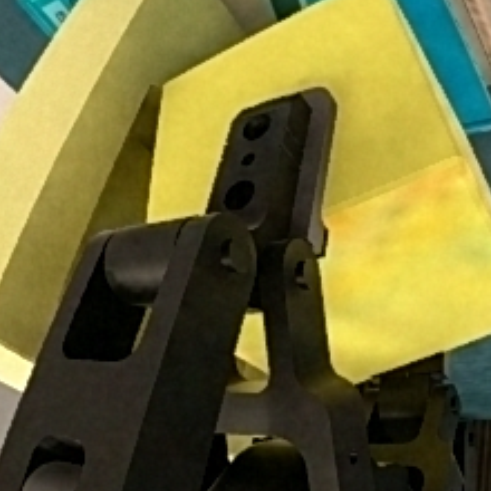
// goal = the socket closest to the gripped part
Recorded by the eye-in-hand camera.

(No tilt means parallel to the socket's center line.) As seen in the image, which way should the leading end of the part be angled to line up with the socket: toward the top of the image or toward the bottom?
top
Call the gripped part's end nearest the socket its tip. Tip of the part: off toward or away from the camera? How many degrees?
Toward, 10°
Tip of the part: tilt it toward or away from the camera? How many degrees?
Away, 10°
